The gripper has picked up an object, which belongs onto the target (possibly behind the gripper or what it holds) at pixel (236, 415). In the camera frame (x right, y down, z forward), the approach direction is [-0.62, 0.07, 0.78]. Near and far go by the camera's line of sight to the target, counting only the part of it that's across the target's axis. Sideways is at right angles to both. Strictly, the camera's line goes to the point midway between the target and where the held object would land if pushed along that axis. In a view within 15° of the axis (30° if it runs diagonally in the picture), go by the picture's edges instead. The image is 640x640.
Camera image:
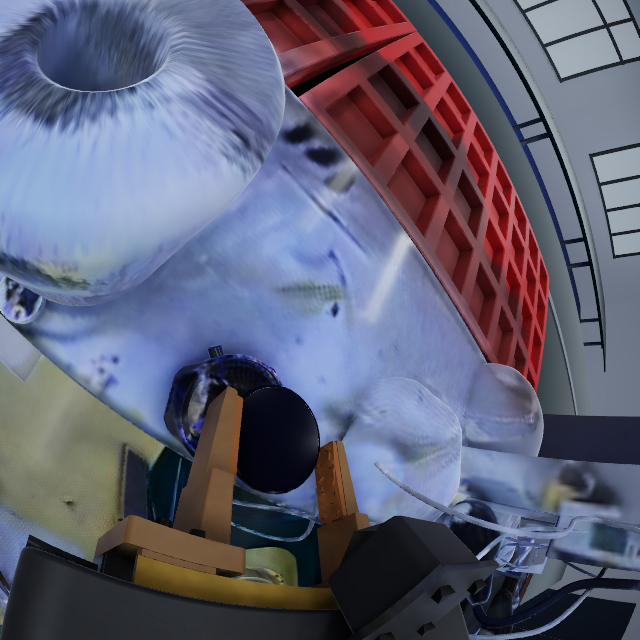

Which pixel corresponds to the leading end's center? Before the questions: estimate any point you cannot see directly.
(274, 439)

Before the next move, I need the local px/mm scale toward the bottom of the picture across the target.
2.5

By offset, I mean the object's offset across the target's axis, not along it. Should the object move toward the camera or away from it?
toward

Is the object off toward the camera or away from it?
away

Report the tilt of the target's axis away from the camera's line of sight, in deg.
26

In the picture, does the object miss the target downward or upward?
It misses downward in the picture.

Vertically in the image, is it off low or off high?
Low

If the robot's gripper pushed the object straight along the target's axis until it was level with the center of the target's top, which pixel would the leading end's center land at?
(264, 434)

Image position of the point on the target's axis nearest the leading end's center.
(244, 418)

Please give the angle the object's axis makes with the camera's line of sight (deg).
33
